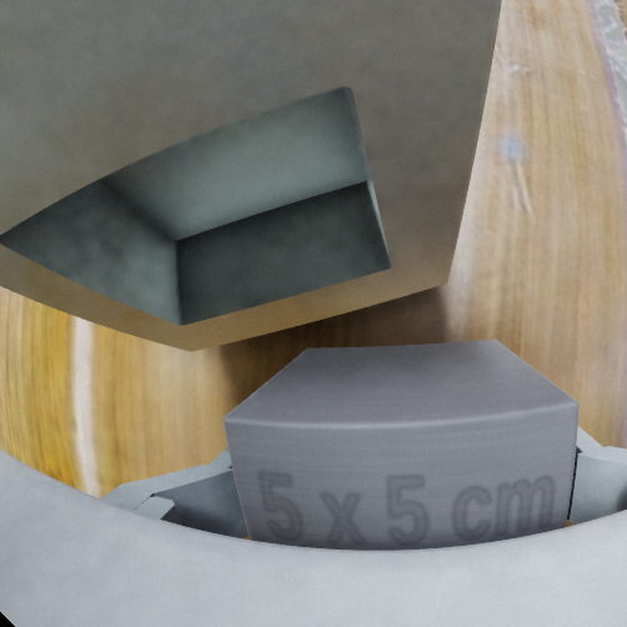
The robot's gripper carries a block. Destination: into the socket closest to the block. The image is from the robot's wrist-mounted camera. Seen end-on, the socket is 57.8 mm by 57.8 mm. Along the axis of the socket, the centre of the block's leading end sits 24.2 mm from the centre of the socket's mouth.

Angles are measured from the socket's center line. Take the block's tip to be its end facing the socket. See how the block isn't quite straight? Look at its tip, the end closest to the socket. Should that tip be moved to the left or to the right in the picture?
Left
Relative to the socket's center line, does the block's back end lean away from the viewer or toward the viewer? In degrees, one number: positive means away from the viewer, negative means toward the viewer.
21.8
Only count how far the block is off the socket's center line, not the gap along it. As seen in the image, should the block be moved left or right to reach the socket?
Left
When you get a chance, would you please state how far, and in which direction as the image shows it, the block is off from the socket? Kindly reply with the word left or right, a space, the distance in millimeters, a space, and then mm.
right 28.8 mm
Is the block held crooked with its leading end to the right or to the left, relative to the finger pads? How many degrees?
right, 0.1°
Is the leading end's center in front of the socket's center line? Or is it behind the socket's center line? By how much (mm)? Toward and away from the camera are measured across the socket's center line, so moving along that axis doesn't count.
behind, 17.3 mm
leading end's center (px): [400, 371]
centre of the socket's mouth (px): [221, 259]
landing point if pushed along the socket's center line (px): [370, 265]
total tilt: 23.5°
